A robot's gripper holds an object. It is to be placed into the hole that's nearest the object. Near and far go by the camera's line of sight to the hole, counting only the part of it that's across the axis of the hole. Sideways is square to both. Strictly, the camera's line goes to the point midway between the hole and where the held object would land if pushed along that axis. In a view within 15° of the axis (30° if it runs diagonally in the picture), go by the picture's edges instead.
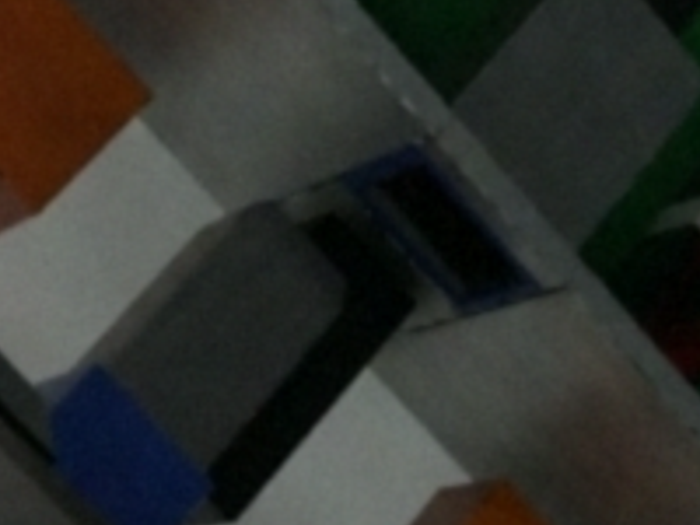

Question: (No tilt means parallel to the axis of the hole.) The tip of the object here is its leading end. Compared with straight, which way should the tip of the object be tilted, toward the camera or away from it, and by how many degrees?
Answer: Toward the camera, 2°

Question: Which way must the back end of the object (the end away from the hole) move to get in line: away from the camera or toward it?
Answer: Away from the camera

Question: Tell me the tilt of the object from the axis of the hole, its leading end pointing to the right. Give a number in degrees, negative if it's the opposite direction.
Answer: 0

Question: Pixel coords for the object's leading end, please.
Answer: (290, 246)

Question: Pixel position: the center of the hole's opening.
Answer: (440, 234)

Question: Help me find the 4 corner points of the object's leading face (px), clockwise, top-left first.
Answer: (226, 208), (271, 189), (355, 285), (309, 301)

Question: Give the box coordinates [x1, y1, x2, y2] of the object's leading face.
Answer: [226, 189, 355, 301]

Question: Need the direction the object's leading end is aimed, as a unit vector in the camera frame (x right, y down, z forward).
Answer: [0.55, -0.68, 0.48]

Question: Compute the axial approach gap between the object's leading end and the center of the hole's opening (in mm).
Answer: 8.6

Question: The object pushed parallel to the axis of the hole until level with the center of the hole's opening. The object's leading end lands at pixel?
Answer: (349, 181)

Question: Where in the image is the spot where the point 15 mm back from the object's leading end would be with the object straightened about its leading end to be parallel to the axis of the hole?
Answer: (182, 366)

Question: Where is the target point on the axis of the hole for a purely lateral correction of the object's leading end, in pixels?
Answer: (382, 301)
